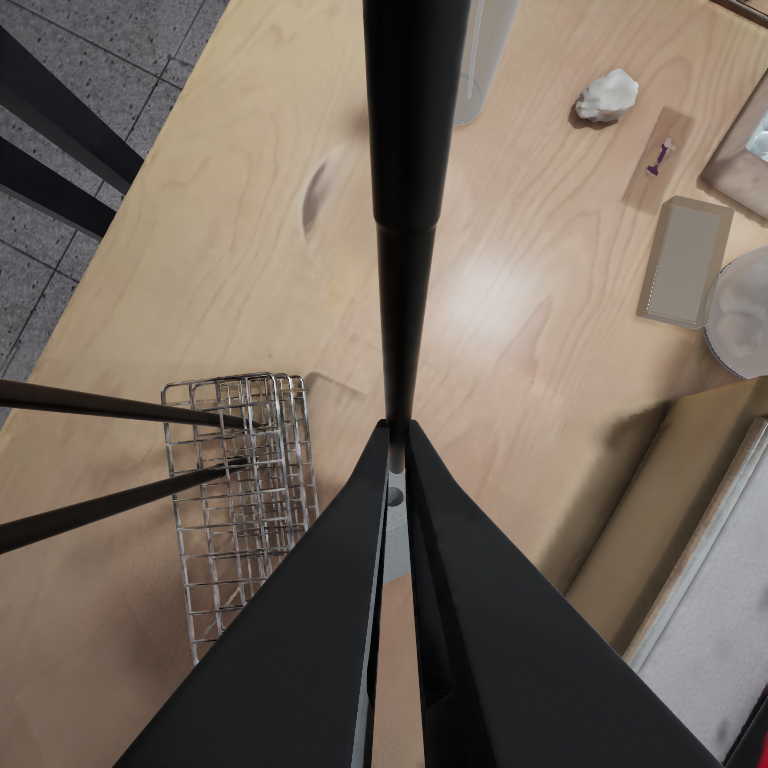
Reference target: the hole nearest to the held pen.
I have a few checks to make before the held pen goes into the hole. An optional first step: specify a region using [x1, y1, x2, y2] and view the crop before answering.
[290, 390, 460, 560]
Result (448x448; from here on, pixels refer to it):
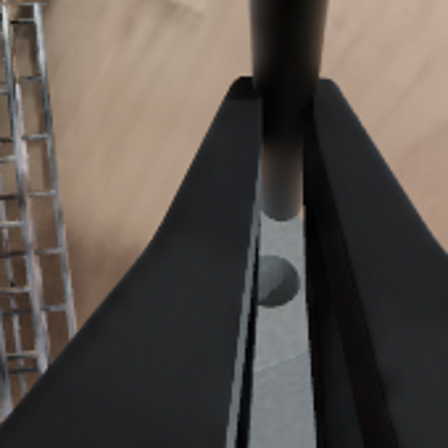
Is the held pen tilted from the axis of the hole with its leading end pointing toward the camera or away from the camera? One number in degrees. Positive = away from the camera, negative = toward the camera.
27
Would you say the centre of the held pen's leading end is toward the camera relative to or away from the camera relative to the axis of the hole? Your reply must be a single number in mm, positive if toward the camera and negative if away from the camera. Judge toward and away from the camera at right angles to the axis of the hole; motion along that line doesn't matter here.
4.8
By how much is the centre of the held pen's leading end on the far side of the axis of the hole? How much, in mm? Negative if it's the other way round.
-4.8
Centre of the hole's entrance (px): (269, 280)
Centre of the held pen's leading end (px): (280, 199)
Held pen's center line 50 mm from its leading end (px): (288, 67)
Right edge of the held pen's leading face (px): (304, 200)
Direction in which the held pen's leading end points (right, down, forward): [0.02, 0.54, 0.84]
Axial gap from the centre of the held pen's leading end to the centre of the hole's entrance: 27.1 mm
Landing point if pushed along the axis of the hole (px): (279, 302)
